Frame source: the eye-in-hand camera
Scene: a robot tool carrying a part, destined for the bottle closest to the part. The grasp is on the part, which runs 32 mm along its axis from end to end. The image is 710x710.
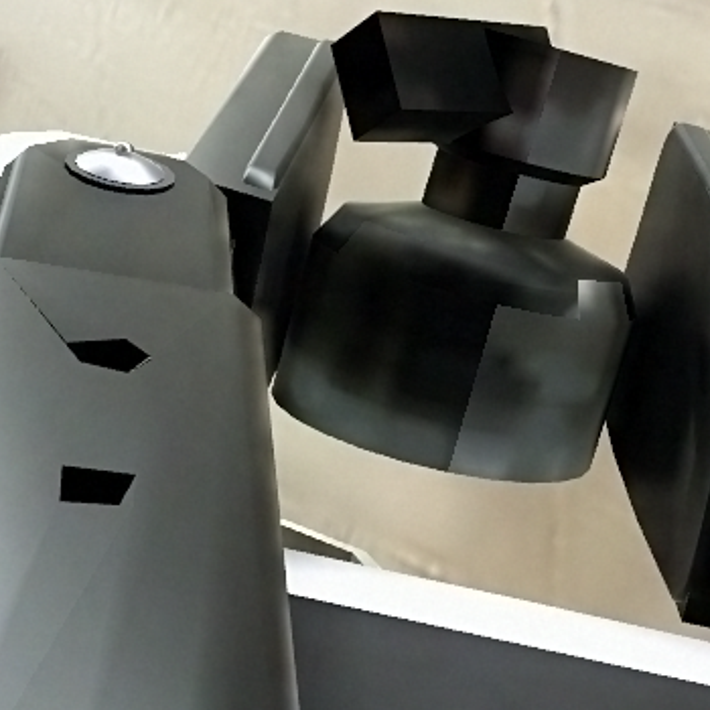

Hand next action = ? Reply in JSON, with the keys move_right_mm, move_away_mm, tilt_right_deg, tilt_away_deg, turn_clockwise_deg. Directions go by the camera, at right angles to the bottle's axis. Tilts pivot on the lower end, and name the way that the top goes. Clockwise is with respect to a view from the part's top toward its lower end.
{"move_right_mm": -8.8, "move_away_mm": 0.0, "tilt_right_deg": 0, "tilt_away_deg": -1, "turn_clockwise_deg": 0}
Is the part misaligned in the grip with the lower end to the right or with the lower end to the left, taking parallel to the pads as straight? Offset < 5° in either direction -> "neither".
neither
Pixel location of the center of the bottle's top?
(277, 558)
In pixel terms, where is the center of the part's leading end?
(431, 432)
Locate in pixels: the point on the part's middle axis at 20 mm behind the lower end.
(505, 180)
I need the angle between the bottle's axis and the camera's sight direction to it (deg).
71
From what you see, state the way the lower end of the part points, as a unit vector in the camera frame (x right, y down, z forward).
[-0.28, 0.94, 0.18]
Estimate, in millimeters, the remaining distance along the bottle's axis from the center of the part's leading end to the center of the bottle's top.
13.0 mm
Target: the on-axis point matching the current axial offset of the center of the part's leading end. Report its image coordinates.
(320, 401)
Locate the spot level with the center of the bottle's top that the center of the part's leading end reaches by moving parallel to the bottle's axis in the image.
(386, 588)
